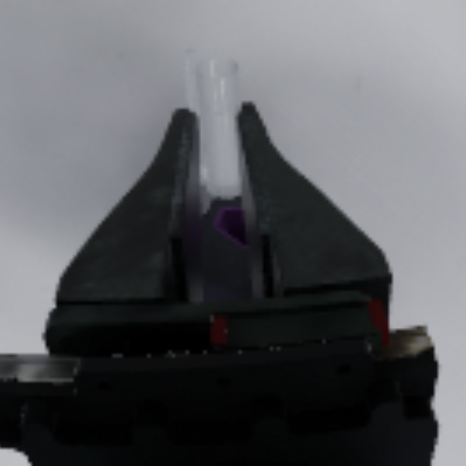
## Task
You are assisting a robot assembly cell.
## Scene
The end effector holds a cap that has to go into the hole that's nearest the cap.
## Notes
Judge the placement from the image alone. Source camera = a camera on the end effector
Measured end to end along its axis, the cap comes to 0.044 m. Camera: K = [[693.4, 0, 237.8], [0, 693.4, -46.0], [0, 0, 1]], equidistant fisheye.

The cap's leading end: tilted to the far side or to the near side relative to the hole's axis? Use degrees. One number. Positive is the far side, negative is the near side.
-15
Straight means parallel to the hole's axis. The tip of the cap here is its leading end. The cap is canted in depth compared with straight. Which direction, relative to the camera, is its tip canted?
Toward the camera
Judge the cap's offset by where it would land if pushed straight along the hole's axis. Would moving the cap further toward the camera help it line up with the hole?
Yes
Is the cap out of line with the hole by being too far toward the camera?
No
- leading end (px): (221, 185)
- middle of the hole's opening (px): (248, 225)
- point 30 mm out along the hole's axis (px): (245, 165)
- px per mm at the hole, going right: 3.2
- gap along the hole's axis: 19 mm
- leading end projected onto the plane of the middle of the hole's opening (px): (224, 221)
